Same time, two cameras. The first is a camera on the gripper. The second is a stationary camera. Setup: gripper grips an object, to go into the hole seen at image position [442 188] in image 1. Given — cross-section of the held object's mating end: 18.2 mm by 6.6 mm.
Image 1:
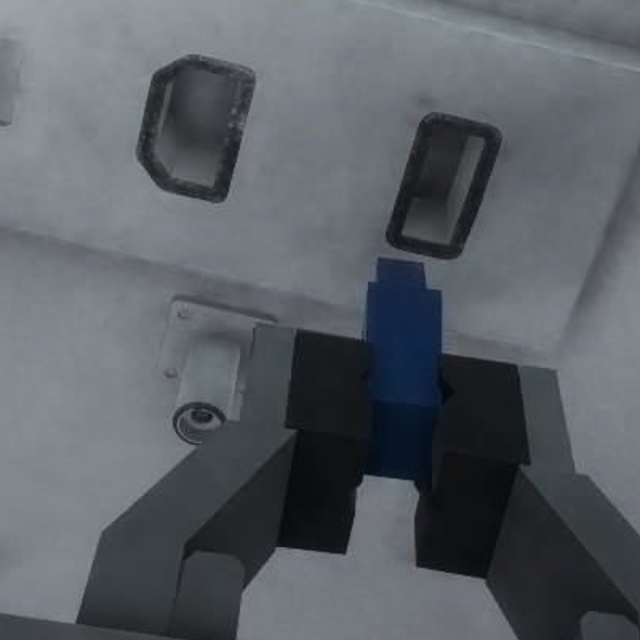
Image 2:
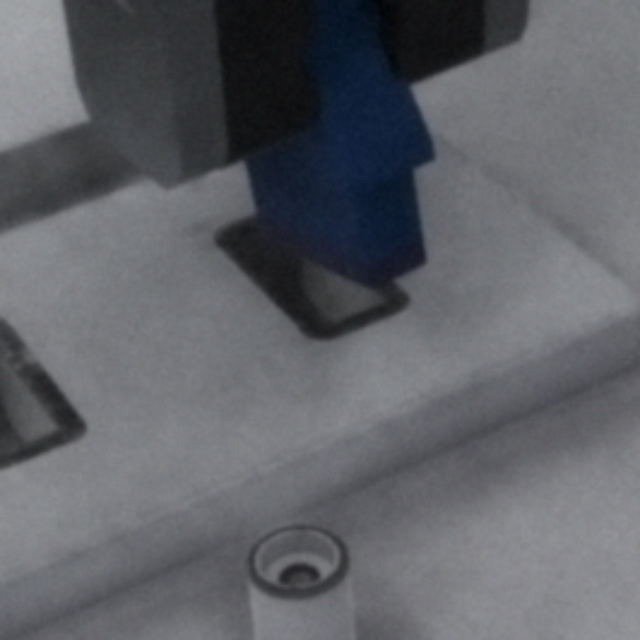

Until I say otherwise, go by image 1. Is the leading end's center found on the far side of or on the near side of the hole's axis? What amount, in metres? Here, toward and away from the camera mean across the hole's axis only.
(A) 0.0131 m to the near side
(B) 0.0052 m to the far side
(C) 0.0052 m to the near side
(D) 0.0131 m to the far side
D
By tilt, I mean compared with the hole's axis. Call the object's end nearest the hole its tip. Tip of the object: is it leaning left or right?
Left.
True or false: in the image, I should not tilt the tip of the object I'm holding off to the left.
True
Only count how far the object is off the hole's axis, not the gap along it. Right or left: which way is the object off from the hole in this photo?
It's off to the left.
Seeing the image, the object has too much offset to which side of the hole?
The left
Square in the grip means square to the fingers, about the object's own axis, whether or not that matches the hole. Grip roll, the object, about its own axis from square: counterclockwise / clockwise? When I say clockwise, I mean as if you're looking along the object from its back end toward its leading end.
counterclockwise
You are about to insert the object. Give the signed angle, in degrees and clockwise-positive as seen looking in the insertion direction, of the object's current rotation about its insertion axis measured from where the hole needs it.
-7°
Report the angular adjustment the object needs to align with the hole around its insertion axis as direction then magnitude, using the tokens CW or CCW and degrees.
CW 7
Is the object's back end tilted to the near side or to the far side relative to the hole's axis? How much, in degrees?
11° to the near side
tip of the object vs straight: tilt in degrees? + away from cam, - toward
+11°
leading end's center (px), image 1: (392, 319)
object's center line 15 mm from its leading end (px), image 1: (395, 382)
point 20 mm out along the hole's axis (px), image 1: (447, 280)
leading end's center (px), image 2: (342, 250)
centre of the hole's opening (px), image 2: (309, 267)
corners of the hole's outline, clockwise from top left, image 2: (233, 236), (295, 212), (389, 300), (324, 326)
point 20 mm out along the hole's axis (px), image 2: (293, 99)
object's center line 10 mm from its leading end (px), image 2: (323, 153)
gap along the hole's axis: 0.0120 m
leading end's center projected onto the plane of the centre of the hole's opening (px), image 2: (350, 351)
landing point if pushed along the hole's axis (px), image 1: (393, 263)
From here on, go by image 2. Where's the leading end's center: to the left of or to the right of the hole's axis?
right
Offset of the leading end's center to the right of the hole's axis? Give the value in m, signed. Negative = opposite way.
0.0034
